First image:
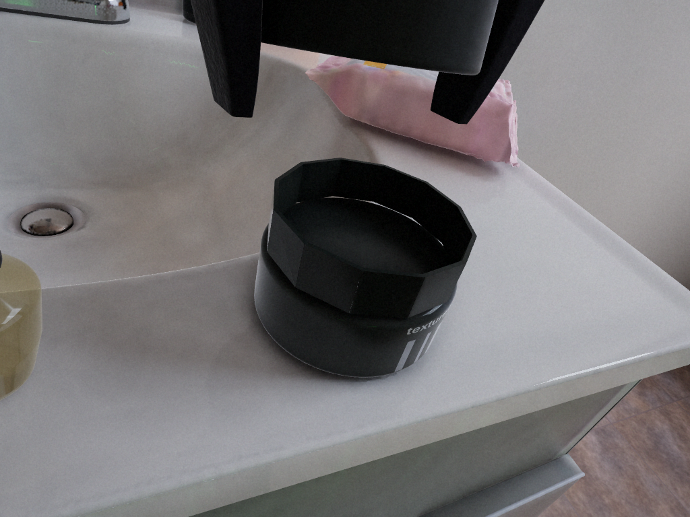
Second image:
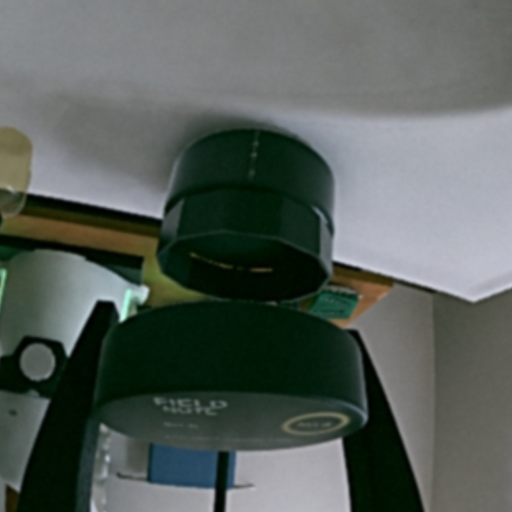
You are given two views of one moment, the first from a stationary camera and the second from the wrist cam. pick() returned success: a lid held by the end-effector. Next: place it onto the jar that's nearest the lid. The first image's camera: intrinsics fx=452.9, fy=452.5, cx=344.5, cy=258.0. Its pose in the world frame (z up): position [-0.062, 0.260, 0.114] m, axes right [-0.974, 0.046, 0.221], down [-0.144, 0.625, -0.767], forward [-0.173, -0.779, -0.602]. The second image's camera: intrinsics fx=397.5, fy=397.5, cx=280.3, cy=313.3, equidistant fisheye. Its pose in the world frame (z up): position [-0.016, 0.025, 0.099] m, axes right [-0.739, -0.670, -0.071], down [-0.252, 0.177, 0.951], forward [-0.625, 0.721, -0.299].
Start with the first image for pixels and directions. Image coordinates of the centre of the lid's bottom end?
[354, 54]
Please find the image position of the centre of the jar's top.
[375, 207]
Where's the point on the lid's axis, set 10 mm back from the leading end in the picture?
[359, 16]
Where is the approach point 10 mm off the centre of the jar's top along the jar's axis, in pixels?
[384, 180]
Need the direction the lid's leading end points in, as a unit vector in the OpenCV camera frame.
[-0.15, 0.89, 0.43]
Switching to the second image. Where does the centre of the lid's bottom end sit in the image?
[230, 363]
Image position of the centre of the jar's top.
[242, 274]
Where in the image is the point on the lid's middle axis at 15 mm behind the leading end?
[229, 414]
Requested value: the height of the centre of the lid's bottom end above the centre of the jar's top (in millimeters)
38 mm
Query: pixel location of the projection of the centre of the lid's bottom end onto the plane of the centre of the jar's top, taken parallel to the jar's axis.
[244, 244]
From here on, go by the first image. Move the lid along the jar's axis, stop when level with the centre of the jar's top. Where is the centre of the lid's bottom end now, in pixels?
[328, 168]
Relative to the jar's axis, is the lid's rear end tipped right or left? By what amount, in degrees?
left, 6°
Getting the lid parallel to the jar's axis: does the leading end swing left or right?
left
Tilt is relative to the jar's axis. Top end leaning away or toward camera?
away
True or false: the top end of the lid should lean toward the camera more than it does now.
True
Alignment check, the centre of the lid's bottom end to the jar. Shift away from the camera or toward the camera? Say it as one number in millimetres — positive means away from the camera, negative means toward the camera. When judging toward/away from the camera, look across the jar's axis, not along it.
-18
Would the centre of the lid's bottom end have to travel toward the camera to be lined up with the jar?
yes
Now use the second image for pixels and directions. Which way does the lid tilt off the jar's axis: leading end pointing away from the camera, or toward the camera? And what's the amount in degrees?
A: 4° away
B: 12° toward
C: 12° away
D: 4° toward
C
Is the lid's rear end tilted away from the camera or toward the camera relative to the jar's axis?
toward
